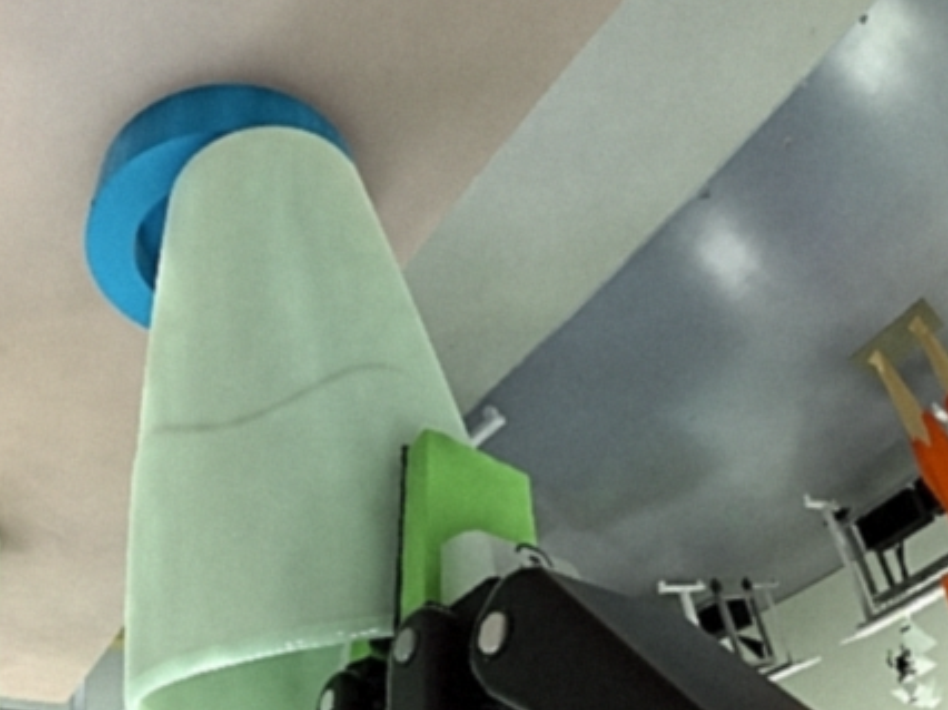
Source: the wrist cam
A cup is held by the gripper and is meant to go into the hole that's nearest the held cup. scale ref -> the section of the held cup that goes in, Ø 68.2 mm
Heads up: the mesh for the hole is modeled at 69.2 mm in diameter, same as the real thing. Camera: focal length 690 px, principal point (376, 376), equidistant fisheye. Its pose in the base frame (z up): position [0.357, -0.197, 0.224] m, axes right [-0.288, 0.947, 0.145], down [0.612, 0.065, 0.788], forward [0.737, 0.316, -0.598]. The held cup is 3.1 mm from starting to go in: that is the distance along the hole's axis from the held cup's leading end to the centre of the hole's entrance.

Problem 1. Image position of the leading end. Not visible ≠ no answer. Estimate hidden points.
(266, 207)

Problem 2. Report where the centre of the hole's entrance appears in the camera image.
(227, 254)

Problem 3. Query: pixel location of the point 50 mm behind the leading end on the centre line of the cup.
(279, 310)

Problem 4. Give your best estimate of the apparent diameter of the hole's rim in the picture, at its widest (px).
187 px

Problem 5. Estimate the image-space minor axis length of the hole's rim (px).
139 px

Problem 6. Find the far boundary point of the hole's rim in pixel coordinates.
(230, 317)

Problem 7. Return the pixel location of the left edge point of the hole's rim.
(134, 258)

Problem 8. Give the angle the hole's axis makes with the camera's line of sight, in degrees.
42 degrees

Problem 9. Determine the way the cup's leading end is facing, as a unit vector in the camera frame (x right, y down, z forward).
[-0.19, -0.77, 0.61]

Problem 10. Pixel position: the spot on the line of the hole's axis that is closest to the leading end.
(226, 260)

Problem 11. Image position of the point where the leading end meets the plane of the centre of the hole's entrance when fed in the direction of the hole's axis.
(266, 201)

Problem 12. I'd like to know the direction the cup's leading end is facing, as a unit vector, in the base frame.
[0.03, -0.04, -1.00]

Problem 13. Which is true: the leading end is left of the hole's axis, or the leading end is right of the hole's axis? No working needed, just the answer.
Right

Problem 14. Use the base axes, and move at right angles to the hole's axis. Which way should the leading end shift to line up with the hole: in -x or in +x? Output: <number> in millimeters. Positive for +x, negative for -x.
+26.2

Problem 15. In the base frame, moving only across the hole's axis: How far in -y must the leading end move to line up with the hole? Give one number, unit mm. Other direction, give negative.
+9.9

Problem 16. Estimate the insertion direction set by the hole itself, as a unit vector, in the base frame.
[0.00, 0.00, -1.00]

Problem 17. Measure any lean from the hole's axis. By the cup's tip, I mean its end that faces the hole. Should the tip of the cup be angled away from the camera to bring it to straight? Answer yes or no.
no

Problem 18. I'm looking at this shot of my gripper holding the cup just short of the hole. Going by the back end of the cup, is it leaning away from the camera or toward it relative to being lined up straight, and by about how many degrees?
Toward the camera, 2°

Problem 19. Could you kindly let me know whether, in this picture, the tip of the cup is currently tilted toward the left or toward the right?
The tip is tilted toward the left.

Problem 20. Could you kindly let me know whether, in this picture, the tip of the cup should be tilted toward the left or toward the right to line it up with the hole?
The tip should be tilted toward the right.

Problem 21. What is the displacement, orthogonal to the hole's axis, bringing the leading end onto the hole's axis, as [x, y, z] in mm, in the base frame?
[26.2, -9.9, 0.0]

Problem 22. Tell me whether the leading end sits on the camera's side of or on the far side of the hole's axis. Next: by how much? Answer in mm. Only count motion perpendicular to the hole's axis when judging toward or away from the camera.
Camera's side, 24.0 mm

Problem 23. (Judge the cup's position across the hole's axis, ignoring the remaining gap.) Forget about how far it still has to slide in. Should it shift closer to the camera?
No
